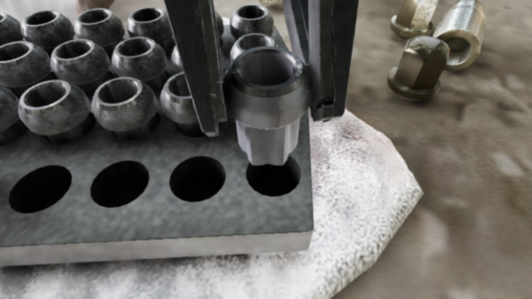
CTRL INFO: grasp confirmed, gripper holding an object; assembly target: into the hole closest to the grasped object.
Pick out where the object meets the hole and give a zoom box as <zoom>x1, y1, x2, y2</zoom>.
<zoom>170, 50, 370, 250</zoom>
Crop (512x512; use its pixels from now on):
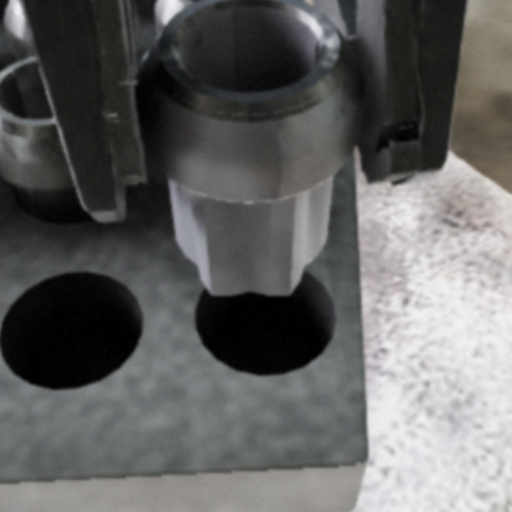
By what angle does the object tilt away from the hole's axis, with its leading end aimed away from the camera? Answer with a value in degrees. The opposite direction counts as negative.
2
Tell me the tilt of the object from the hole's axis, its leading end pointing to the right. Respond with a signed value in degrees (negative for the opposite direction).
0
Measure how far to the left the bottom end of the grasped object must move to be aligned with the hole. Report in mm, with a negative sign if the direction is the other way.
-1.7
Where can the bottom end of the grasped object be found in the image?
x=251, y=244
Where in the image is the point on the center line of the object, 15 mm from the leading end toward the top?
x=250, y=151
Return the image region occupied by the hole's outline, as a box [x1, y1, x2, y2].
[194, 261, 335, 376]
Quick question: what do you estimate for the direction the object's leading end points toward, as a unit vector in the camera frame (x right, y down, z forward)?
[0.01, 0.62, 0.79]
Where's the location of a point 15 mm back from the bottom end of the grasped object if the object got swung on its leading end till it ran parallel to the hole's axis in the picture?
x=249, y=148
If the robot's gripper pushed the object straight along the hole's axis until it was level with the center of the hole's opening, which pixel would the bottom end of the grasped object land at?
x=252, y=313
